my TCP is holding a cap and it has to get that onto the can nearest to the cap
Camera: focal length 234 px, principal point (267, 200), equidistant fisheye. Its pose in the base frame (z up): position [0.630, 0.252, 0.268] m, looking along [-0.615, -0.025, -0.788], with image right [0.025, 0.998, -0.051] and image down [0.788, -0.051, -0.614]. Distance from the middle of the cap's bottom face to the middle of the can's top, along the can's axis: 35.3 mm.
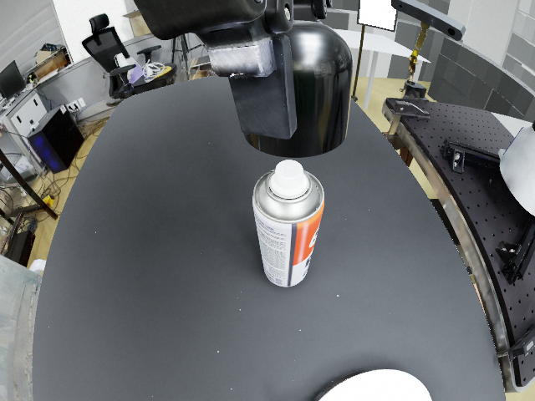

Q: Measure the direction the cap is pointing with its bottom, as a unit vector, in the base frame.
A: [0.05, 0.03, -1.00]
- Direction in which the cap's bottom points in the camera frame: [0.08, 0.65, 0.76]
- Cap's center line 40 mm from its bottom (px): (292, 49)
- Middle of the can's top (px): (289, 168)
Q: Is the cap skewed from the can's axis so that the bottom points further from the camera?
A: No
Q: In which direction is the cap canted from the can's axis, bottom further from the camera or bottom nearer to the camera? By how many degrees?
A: Nearer, 3 deg
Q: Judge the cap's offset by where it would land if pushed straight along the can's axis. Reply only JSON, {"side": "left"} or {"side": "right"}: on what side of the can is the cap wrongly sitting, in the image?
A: {"side": "right"}
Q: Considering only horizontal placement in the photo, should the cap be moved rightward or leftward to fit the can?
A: It should be moved leftward.
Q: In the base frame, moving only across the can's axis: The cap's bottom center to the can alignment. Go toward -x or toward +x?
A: -x
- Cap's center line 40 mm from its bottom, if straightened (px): (296, 50)
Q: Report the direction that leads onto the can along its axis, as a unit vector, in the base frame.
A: [0.00, 0.00, -1.00]
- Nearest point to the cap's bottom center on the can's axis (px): (290, 120)
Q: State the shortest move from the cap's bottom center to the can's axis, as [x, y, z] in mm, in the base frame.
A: [-5.1, -2.0, 0.0]
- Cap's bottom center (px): (295, 125)
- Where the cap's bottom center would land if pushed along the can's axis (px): (293, 173)
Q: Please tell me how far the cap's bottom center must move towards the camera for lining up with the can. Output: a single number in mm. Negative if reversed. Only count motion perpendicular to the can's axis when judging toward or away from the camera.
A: -4.8
